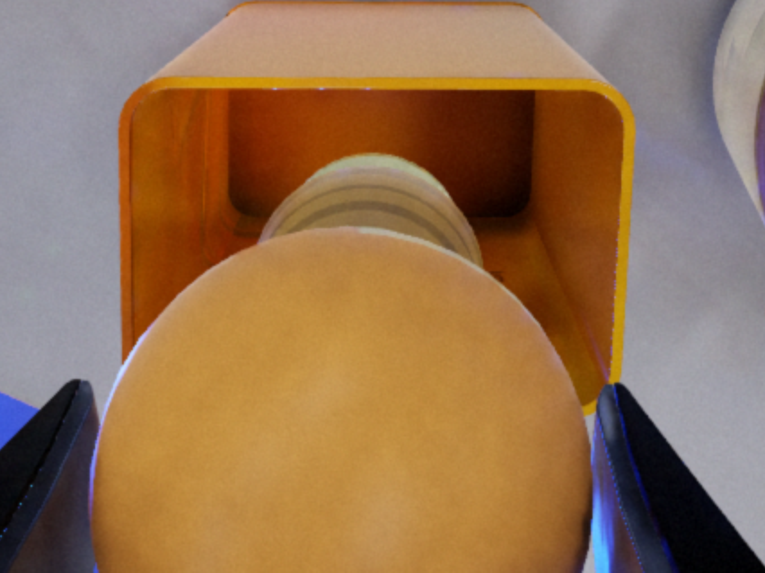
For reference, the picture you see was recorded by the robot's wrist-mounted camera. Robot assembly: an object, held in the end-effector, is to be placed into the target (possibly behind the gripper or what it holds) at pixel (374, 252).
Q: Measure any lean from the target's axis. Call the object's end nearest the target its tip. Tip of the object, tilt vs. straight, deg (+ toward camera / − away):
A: -4°

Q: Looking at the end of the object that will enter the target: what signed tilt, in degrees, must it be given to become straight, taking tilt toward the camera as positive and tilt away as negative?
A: 4°

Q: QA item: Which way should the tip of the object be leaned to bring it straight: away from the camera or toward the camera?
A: The tip should be leaned 4° toward the camera.

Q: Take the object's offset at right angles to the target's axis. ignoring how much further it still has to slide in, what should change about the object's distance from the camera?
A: make it farther

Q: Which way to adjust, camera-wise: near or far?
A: Far.

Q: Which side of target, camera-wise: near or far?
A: Near.
